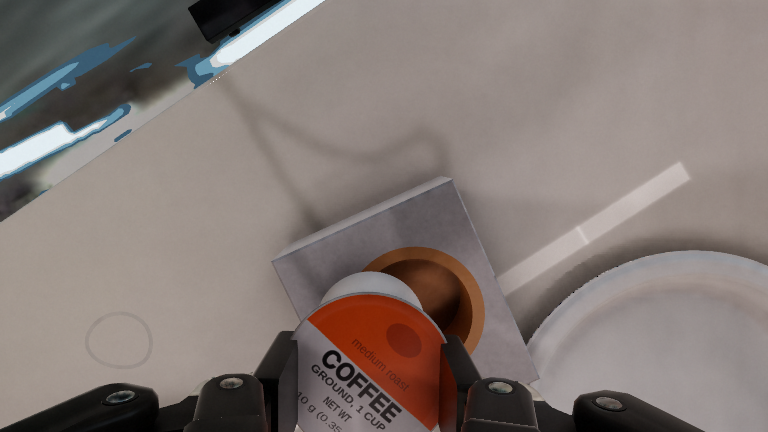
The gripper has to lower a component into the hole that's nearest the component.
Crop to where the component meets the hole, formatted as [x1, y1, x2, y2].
[220, 102, 550, 432]
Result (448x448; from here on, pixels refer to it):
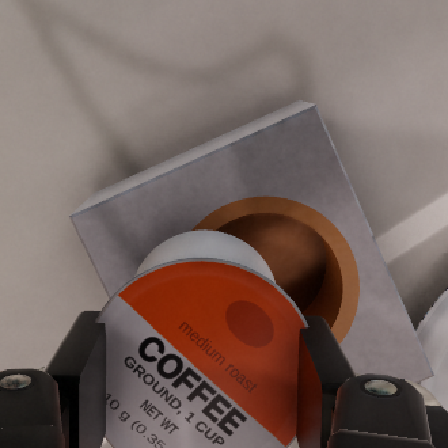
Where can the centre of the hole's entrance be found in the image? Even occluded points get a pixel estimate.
[264, 290]
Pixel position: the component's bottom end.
[204, 301]
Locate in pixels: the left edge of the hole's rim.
[186, 297]
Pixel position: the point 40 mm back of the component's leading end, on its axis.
[201, 363]
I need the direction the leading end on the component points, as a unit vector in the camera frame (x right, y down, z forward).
[-0.01, -0.09, 1.00]
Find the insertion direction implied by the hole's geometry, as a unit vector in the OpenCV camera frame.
[-0.01, -0.11, 0.99]
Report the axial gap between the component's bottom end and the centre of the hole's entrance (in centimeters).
0.75 cm
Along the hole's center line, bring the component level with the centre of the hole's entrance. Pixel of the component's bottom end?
[204, 292]
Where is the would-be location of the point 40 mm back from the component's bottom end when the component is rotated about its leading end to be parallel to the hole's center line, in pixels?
[200, 366]
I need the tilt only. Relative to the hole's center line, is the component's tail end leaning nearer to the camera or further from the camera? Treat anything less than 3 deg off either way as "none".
none
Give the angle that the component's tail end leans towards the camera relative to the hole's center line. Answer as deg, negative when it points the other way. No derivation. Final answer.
1
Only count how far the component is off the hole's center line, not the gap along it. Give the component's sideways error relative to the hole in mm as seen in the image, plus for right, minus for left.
-16.3 mm
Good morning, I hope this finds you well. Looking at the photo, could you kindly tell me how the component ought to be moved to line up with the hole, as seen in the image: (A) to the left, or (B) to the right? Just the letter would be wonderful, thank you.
B
